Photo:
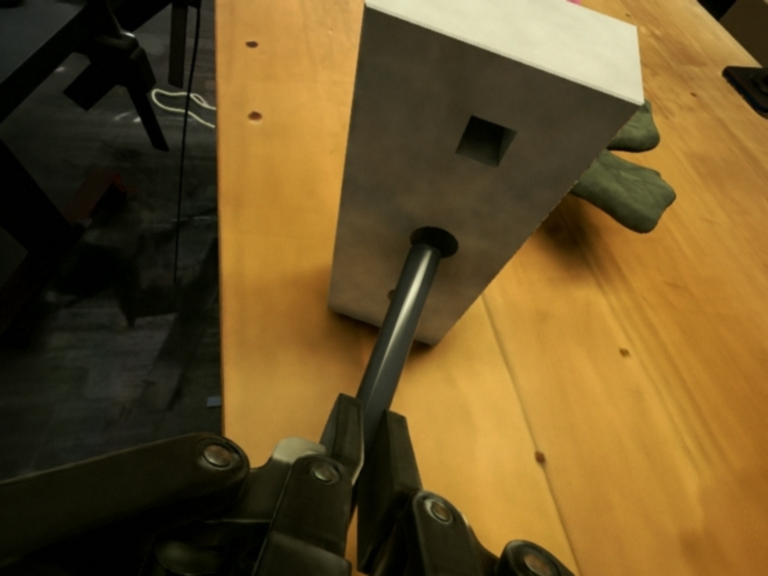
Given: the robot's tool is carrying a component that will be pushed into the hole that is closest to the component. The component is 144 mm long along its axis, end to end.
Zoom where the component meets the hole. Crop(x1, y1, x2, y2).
crop(340, 190, 510, 360)
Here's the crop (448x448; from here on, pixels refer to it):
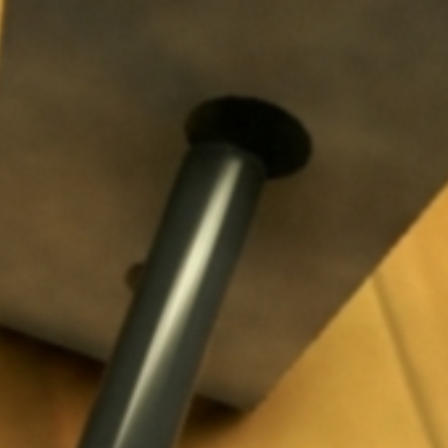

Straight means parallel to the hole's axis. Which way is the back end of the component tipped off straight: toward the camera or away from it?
The back end is tipped away from the camera.

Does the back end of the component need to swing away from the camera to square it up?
No

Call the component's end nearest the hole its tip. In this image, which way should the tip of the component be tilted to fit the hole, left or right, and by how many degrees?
Left, 2.8 degrees

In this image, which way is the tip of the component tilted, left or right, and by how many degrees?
Right, 2.8 degrees

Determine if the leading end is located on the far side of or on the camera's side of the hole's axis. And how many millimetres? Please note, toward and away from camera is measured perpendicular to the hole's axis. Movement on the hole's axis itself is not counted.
Far side, 0.6 mm

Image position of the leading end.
[229, 155]

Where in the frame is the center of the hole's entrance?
[247, 140]

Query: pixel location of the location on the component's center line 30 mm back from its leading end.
[156, 366]

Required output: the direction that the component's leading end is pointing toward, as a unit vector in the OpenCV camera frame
[0.33, -0.90, 0.28]

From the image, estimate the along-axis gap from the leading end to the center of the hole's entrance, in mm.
2.9 mm

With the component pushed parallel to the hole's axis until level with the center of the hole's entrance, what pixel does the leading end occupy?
[234, 139]
